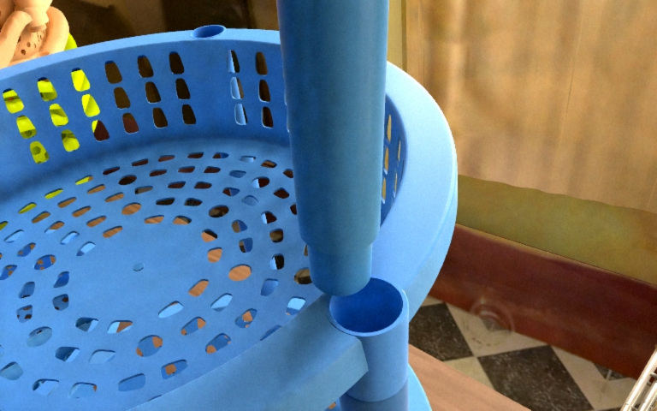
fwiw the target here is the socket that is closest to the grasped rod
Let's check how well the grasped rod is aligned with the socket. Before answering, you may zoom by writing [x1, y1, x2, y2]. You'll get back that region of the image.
[190, 30, 540, 380]
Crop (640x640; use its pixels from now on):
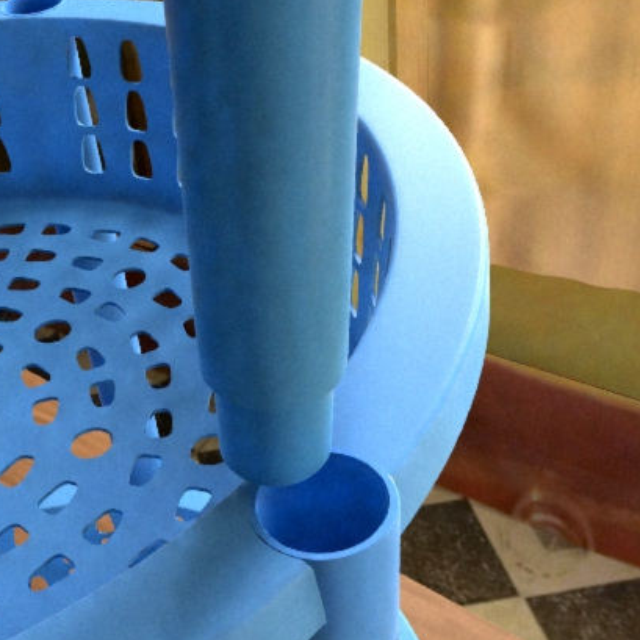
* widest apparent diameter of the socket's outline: 131 px
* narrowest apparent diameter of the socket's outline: 98 px
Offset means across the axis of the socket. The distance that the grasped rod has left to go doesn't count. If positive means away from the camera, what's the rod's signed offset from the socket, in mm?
+9 mm
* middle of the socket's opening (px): [321, 500]
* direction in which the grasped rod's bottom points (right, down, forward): [0.03, 0.75, 0.66]
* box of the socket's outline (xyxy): [257, 453, 387, 552]
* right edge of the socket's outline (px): [387, 493]
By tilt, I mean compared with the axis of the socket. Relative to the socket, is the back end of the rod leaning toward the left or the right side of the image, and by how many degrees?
Toward the right side, 4 degrees
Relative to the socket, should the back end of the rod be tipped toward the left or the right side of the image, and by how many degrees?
Toward the left side, 4 degrees
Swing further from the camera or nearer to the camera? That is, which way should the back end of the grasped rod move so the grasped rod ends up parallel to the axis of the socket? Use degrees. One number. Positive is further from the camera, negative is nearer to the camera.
4
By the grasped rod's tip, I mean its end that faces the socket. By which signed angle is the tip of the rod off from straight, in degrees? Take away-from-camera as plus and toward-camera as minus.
+4°
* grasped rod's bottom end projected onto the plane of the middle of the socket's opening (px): [277, 459]
